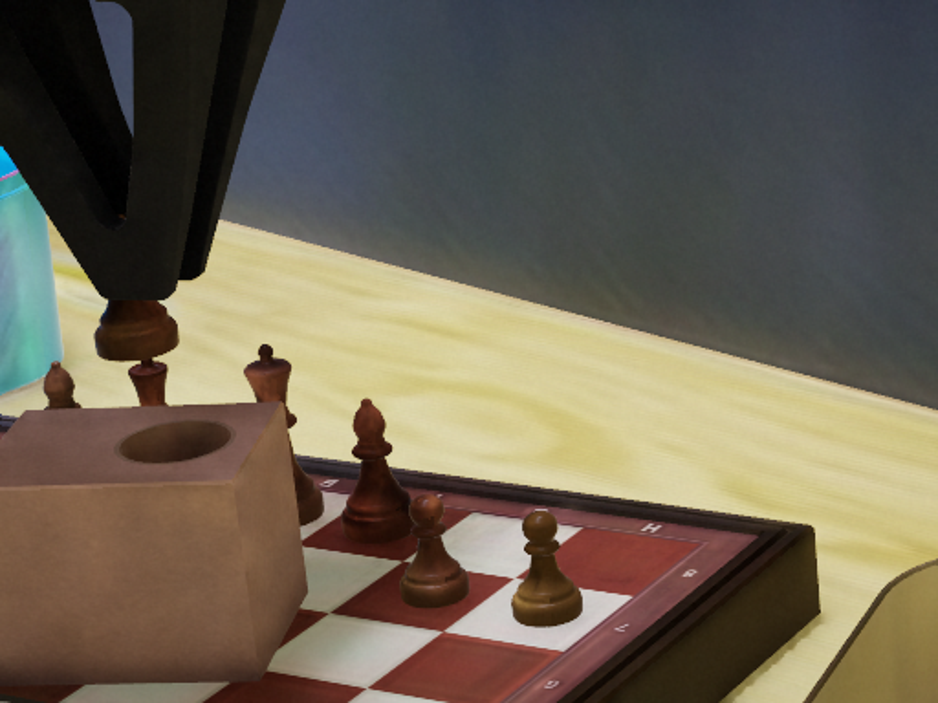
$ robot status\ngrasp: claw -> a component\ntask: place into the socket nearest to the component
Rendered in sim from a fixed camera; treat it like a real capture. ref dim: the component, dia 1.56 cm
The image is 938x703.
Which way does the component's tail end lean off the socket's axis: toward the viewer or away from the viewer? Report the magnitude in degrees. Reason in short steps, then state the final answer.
Bottom at (138, 348)
10 mm back along its center line: (130, 297)
If it were straight, that would be at (131, 297)
The difference has a component of 0.3 px away from the viewer
At about 1.66 px/mm, that's 0.3 / 1.66 = 0.2 mm
Its tail end leans asin(0.2 / 10) = 1° that way, so its bottom points toward the viewer
So: away, 1°
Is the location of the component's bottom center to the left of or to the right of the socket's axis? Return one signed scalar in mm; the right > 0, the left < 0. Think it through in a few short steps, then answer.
Bottom at (138, 348), socket at (175, 441)
Gap along the axis ≈ 15.4 mm
Pushed straight in, it lands at (149, 426)
Its miss has a component of 23.2 px to the left
Scale that way ≈ 5.44 px/mm
Offset = 23.2 / 5.44 = 4.3 mm
So: -4.3
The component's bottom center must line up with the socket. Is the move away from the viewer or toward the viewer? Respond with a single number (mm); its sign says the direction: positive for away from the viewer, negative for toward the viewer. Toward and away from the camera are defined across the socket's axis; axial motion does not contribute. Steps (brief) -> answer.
Bottom at (138, 348), socket at (175, 441)
Gap along the axis ≈ 15.4 mm
Pushed straight in, it lands at (149, 426)
Its miss has a component of 19.3 px away from the viewer
Scale that way ≈ 1.86 px/mm
Offset = 19.3 / 1.86 = 10.4 mm
So: -10.4
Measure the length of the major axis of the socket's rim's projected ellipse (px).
113 px
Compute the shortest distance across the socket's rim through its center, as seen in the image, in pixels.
39 px
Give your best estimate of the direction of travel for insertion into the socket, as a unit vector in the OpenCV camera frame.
[0.10, 0.94, 0.33]
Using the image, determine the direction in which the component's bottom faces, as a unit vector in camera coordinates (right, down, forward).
[0.11, 0.94, 0.31]
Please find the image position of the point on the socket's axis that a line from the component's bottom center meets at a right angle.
(164, 363)
